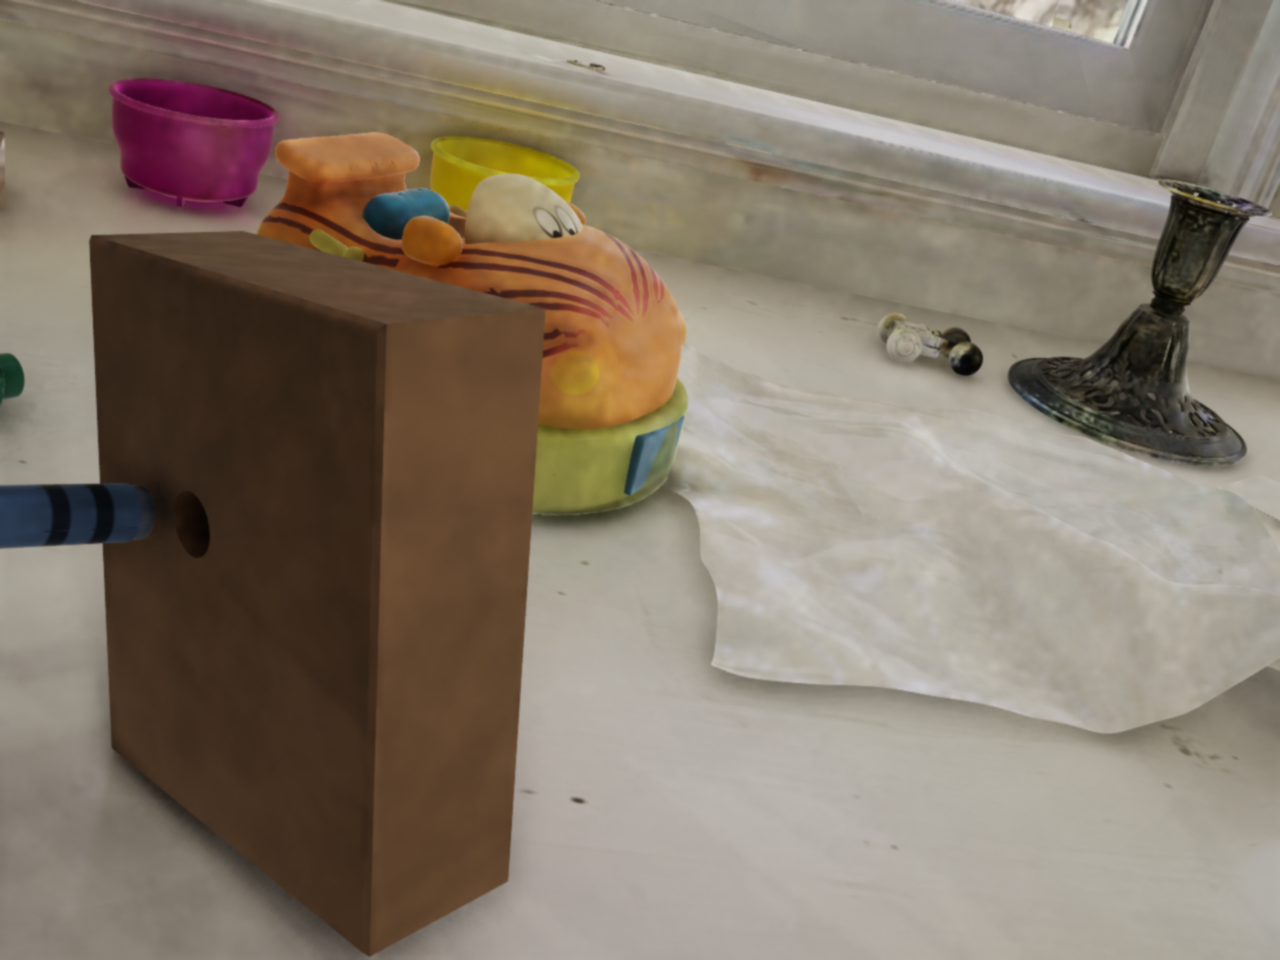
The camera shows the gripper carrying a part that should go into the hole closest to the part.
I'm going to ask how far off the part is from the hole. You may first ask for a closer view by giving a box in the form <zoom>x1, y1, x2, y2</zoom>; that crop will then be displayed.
<zoom>0, 340, 320, 660</zoom>
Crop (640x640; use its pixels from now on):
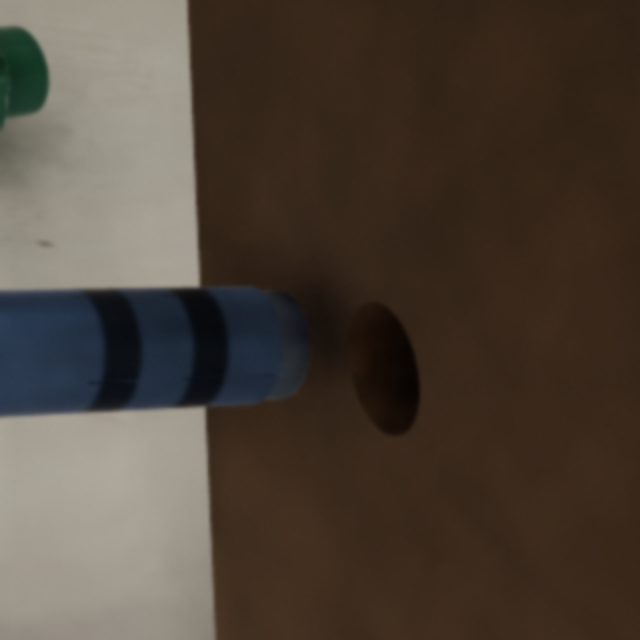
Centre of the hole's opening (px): [383, 369]
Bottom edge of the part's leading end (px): [289, 398]
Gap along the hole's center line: 2.8 mm
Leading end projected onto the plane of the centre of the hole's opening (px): [324, 336]

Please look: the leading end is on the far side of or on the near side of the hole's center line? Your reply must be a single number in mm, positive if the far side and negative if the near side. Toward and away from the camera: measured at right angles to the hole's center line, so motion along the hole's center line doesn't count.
7.1

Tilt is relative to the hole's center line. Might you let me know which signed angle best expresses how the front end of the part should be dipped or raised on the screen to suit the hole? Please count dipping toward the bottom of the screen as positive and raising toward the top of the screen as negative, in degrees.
-9°

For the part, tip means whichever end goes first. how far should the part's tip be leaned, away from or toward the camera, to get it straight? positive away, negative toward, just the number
-5°

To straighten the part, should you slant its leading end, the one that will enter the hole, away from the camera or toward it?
toward
